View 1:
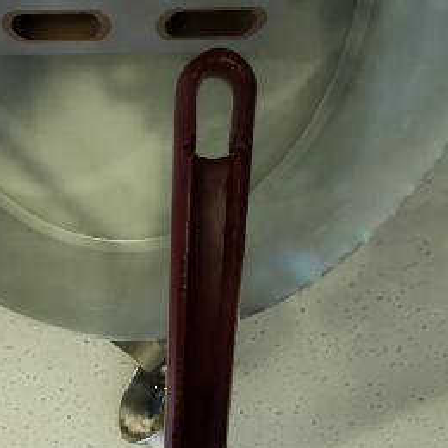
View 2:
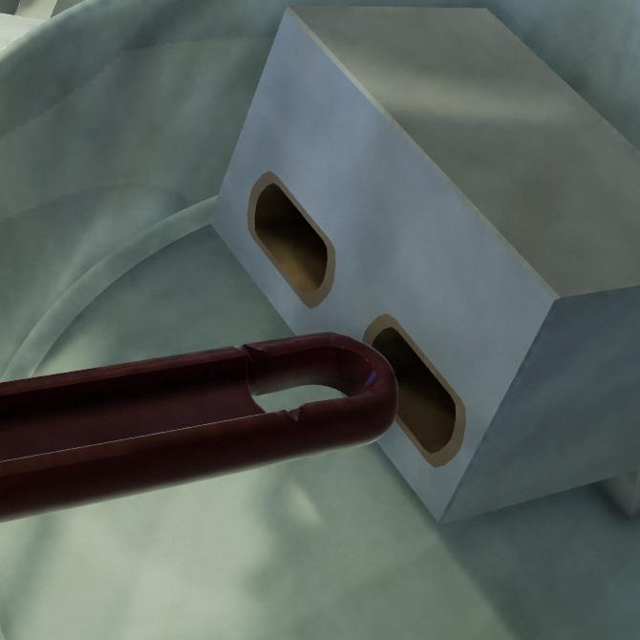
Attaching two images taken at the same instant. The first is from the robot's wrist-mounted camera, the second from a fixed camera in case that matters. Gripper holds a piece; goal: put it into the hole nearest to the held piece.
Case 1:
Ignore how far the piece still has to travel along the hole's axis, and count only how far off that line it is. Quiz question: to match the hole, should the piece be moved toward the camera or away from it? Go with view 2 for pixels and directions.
Away from it
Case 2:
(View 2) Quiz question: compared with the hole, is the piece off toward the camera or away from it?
Toward it
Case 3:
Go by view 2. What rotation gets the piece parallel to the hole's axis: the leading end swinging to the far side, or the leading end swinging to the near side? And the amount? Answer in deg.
1° to the far side
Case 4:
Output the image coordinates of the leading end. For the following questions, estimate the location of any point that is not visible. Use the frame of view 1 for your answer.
(217, 50)
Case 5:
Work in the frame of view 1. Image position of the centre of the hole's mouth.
(210, 24)
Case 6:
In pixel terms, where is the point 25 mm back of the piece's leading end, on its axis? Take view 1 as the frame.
(211, 161)
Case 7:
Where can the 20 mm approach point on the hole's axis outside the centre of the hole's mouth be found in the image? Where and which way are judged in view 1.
(207, 112)
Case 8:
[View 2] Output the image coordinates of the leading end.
(387, 379)
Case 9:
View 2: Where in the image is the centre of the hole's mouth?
(410, 389)
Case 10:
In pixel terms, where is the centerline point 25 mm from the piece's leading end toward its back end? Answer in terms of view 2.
(250, 404)
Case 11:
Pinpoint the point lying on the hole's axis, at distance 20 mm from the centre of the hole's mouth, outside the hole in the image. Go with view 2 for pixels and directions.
(309, 409)
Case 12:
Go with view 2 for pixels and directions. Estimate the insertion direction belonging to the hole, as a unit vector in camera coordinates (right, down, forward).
[0.76, -0.07, 0.65]
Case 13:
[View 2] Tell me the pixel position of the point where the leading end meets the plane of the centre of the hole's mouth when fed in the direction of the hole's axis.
(425, 372)
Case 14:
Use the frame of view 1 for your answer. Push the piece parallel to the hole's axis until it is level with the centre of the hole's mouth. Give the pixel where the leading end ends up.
(219, 13)
